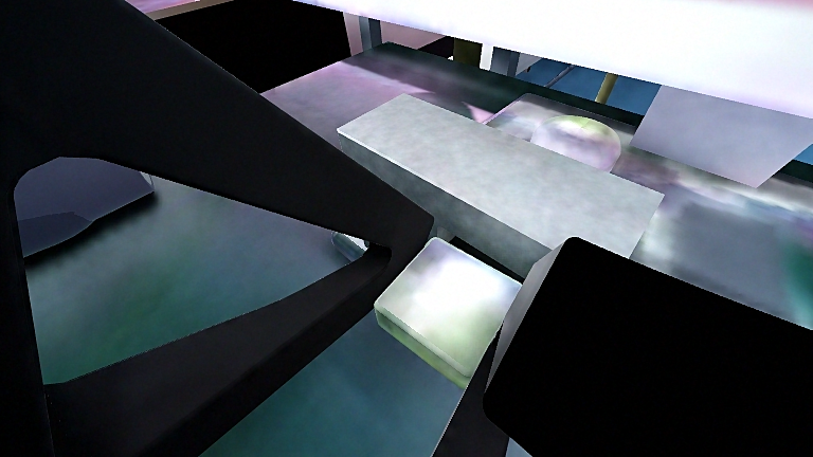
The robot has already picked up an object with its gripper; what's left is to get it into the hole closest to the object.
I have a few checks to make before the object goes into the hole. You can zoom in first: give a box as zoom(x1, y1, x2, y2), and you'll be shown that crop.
zoom(340, 160, 620, 440)
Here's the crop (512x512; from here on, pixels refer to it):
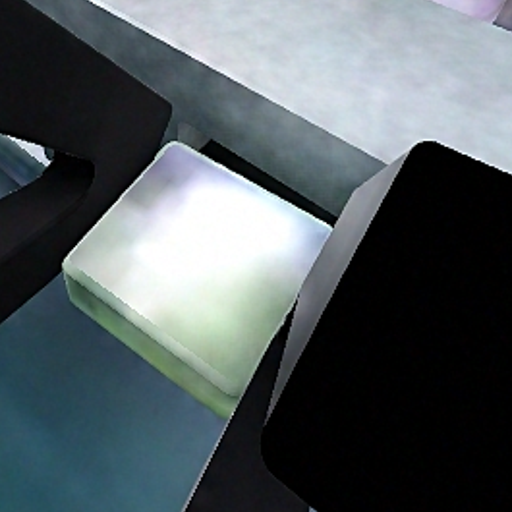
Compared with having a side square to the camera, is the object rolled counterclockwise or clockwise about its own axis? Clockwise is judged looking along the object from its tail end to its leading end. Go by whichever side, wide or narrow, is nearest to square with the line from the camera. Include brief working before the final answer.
Across its leading end, its midline runs from [171, 155] to [335, 249]
Square to the camera, that would run from [173, 144] to [327, 258]
So it's rolled about 12° counterclockwise
So: Counterclockwise
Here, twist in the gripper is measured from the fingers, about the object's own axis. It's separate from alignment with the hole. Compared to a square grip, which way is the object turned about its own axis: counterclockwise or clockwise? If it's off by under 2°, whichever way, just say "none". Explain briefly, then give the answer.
Across its leading end, its midline runs from [171, 155] to [335, 249]
Square in the fingers, that would run from [171, 154] to [335, 249]
So it's rolled about 0°
So: none
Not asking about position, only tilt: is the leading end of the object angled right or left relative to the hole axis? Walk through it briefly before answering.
Leading end at [247, 198]
20 mm back along its center line: [158, 317]
If it were straight, that would be at [146, 308]
The difference has a component of 14.9 px right
At about 9.09 px/mm, that's 14.9 / 9.09 = 1.6 mm
Its tail end leans asin(1.6 / 20) = 5° that way, so its leading end points left
So: Left
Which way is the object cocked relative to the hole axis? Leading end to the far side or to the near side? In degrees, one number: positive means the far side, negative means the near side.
2
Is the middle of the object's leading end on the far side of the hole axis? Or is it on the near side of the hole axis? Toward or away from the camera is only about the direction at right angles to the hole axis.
Near side
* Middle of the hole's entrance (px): [256, 198]
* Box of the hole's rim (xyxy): [176, 118, 364, 282]
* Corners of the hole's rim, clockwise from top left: [178, 118], [364, 234], [337, 282], [176, 172]
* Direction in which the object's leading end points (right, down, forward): [0.62, -0.60, 0.51]
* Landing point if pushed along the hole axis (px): [262, 182]
